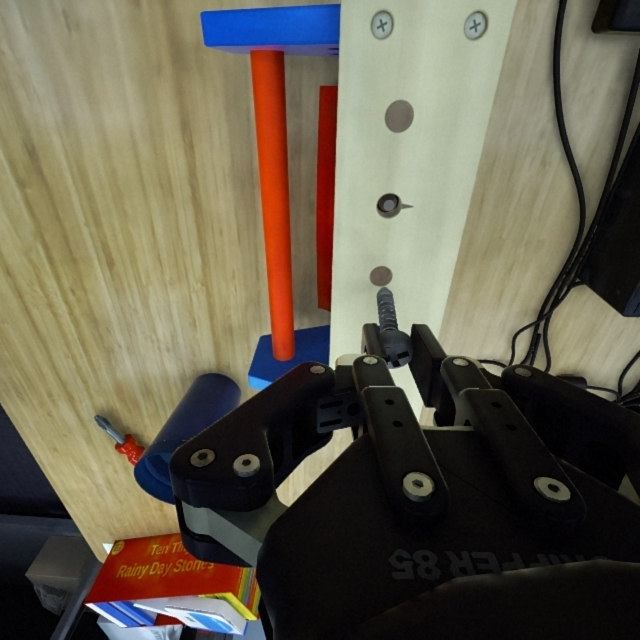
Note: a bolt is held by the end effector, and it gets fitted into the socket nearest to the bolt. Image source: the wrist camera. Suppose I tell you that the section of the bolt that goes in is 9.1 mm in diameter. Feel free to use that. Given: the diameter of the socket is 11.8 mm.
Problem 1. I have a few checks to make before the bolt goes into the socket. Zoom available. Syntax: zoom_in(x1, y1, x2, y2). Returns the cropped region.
zoom_in(340, 260, 440, 360)
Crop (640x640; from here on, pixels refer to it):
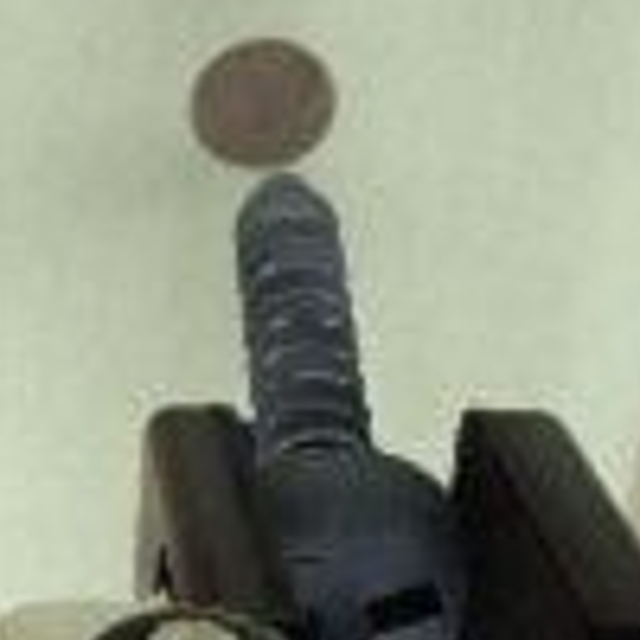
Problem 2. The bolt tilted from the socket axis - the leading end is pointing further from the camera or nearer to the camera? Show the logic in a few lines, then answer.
If it were straight, the bolt would be seen about 29° from end-on
It's seen about 38° from end-on
Its rear end leans 38 - 29 = 9° further from the camera, so its leading end points nearer to the camera
Answer: nearer
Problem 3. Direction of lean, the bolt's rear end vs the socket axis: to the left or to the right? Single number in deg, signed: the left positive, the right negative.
+2
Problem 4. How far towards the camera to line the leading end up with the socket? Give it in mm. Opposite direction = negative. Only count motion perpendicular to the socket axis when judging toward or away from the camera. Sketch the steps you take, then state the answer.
Leading end at (281, 198), socket at (262, 105)
Gap along the axis ≈ 9.4 mm
Pushed straight in, it lands at (272, 148)
Its miss has a component of 44.2 px further from the camera
Scale that way ≈ 9.82 px/mm
Offset = 44.2 / 9.82 = 4.5 mm
Answer: +4.5
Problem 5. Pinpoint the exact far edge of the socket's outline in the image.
(274, 164)
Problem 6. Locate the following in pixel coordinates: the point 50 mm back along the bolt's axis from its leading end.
(337, 621)
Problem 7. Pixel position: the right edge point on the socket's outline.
(330, 90)
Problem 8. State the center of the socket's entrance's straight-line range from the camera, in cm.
21.3 cm
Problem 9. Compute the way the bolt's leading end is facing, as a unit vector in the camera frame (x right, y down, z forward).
[0.05, -0.67, 0.74]
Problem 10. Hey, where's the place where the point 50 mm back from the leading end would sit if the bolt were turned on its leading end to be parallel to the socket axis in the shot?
(349, 543)
